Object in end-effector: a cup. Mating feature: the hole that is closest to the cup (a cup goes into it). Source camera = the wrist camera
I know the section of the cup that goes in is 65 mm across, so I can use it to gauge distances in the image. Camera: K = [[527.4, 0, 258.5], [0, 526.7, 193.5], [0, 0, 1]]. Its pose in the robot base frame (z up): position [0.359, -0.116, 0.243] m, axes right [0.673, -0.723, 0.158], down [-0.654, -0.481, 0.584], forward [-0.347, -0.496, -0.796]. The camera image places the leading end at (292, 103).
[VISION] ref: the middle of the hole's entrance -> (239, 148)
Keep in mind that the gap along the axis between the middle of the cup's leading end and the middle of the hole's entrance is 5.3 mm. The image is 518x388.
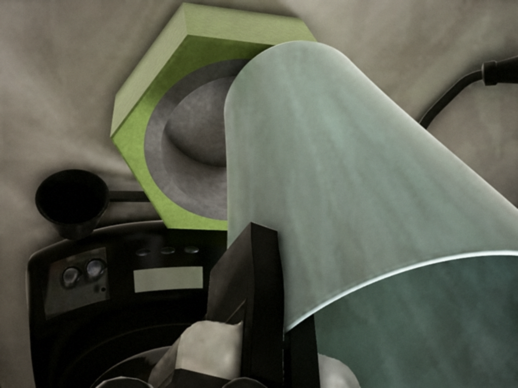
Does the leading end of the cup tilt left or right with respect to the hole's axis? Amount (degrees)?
0°
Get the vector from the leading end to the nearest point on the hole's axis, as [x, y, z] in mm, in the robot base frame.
[-31.9, 0.8, 0.0]
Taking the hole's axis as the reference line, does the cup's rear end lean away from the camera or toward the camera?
Away
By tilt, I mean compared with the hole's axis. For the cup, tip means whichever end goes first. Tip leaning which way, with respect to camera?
Toward the camera.
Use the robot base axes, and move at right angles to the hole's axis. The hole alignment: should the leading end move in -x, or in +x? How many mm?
-x, 31.9 mm
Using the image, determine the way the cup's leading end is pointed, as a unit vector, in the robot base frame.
[0.04, 0.07, -1.00]
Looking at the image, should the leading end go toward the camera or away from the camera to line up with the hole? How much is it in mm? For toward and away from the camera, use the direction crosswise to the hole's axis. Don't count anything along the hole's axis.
Away, 15.2 mm
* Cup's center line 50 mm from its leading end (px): (325, 177)
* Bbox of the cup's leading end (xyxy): [225, 39, 357, 157]
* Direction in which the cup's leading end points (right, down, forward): [-0.18, -0.64, 0.75]
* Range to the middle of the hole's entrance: 23.6 cm
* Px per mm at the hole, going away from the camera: 1.9
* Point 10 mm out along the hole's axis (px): (241, 159)
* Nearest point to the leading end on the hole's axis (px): (240, 154)
